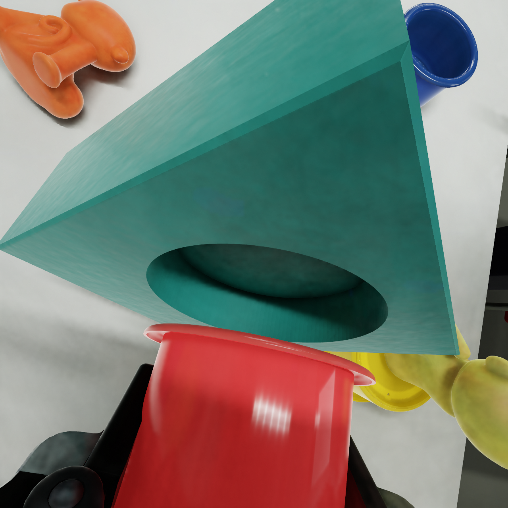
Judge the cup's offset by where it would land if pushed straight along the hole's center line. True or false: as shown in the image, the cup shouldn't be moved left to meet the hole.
False
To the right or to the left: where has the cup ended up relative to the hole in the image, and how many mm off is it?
To the right, 0.9 mm
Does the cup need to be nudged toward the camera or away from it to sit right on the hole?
Toward it
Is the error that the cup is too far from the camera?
Yes
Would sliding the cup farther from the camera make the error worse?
Yes
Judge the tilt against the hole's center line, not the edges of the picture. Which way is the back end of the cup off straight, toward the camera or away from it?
Away from the camera, by 5°.
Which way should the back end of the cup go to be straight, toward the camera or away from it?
Toward the camera, by 5°.
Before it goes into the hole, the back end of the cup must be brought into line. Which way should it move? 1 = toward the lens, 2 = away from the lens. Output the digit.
1
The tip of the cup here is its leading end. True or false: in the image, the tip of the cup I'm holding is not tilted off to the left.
True
